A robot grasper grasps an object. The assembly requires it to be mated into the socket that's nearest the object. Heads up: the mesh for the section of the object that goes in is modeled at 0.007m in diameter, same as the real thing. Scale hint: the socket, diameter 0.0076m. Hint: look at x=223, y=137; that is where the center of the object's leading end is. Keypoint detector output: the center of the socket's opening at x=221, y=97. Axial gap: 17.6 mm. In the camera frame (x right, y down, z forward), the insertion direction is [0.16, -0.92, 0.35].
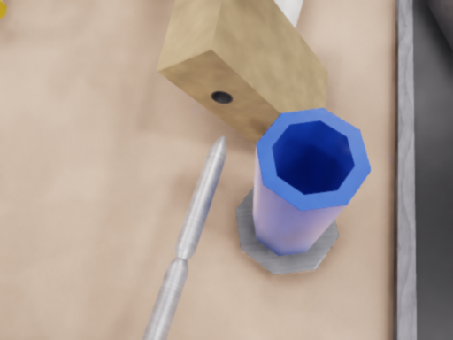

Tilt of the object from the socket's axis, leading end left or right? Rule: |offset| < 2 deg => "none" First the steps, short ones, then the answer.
Leading end at x=223, y=137
50 mm back along its center line: x=179, y=265
If it were straight, that would be at x=198, y=272
The difference has a component of 19.4 px left
At about 3.08 px/mm, that's 19.4 / 3.08 = 6.3 mm
Its tail end leans asin(6.3 / 50) = 7° that way, so its leading end points right
=> right
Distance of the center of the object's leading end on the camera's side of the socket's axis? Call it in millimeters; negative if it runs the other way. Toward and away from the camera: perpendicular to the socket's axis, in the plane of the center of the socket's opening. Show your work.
Leading end at x=223, y=137, socket at x=221, y=97
Gap along the axis ≈ 17.6 mm
Pushed straight in, it lands at x=230, y=97
Its miss has a component of 1.4 px towards the camera
Scale that way ≈ 1.34 px/mm
Offset = 1.4 / 1.34 = 1.0 mm
=> 1.0
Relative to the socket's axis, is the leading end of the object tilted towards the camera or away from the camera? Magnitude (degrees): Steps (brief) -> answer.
If it were straight, the object would be seen about 65° from end-on
It's seen about 59° from end-on
Its tail end leans 65 - 59 = 6° towards the camera, so its leading end points away from the camera
=> 6 deg away
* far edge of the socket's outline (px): x=221, y=102
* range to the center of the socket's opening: 15.2 cm
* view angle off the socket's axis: 59 deg
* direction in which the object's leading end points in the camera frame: [0.27, -0.86, 0.44]
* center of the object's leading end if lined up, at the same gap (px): x=214, y=137
